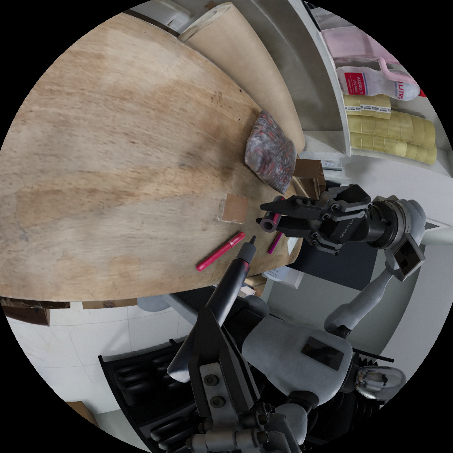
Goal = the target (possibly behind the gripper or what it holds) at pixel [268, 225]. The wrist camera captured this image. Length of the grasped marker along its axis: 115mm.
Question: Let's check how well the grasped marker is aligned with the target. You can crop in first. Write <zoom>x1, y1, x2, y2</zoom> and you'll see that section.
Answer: <zoom>210, 180, 310, 280</zoom>
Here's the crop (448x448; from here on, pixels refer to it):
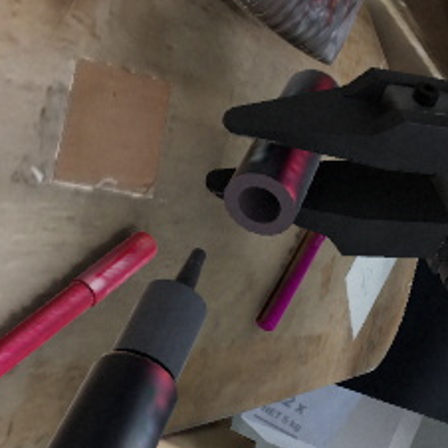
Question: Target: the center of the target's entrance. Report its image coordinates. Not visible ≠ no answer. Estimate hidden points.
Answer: [259, 205]
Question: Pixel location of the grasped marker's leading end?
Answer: [199, 252]
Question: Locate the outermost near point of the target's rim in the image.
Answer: [268, 189]
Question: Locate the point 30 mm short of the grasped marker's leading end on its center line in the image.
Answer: [134, 384]
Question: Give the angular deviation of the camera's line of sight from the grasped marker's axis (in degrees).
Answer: 50°
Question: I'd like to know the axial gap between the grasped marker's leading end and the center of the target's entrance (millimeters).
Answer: 20.5 mm
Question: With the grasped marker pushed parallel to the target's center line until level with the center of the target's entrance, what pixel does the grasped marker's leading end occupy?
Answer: [236, 188]
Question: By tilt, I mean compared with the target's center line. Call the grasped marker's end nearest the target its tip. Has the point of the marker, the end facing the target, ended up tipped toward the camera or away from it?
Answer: Toward the camera
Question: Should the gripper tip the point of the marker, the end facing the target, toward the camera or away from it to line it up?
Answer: Away from it
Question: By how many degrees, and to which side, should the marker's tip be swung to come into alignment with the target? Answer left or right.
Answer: 4 degrees, right
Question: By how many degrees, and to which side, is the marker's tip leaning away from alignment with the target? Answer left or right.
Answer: 4 degrees, left
